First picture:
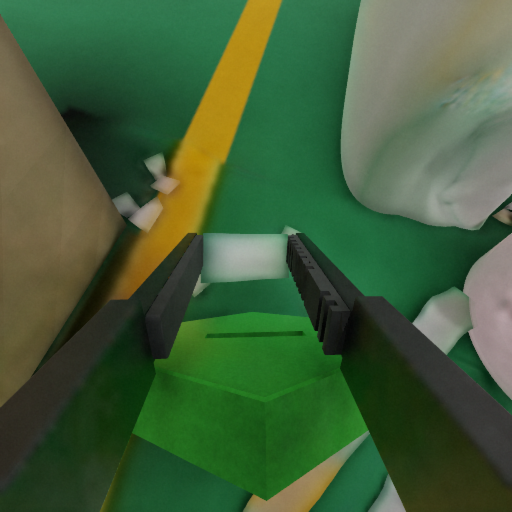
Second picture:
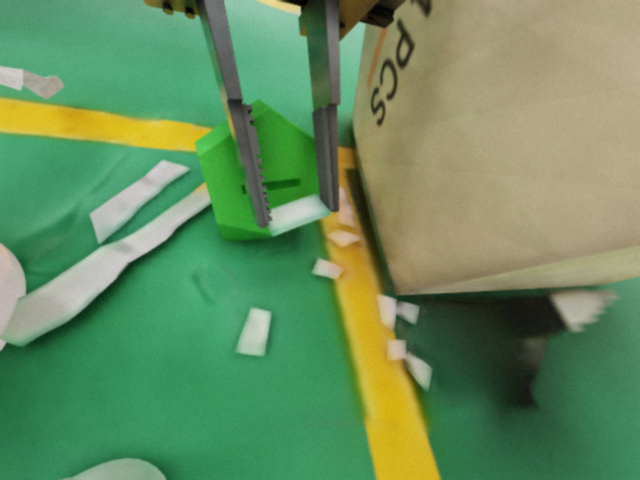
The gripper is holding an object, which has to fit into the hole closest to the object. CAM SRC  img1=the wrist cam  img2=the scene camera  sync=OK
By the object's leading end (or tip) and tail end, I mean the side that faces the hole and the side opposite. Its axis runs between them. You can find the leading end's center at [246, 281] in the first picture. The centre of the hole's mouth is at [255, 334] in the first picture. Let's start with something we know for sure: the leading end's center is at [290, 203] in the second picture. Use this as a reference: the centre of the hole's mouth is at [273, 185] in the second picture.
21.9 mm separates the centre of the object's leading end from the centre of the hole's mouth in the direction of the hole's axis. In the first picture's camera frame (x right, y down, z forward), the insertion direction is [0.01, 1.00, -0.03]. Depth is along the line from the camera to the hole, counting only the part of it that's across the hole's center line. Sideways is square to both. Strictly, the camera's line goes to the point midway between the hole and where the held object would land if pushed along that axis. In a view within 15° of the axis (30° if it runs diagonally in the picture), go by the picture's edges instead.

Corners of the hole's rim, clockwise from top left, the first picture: [207, 333], [302, 330], [306, 335], [204, 338]
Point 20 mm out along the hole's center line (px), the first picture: [254, 286]
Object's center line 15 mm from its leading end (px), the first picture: [245, 246]
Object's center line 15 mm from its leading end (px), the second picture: [299, 217]
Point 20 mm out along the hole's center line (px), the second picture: [283, 200]
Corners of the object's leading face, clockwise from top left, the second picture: [260, 211], [316, 193], [316, 197], [261, 215]
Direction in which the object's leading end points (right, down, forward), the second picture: [-0.47, -0.65, 0.60]
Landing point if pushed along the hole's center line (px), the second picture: [278, 187]
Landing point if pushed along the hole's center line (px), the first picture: [246, 333]

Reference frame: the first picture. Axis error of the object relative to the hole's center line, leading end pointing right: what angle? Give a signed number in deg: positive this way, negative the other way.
0

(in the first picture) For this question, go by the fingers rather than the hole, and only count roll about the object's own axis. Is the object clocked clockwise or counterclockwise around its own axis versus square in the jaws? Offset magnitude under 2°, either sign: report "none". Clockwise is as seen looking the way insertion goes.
Counterclockwise

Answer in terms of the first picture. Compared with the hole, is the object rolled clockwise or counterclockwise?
Counterclockwise

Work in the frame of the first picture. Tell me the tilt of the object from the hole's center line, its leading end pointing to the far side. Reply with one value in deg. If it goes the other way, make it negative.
-1

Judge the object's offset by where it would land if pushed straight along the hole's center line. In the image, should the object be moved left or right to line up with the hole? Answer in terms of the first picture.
Right

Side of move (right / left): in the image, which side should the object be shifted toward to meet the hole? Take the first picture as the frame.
Right
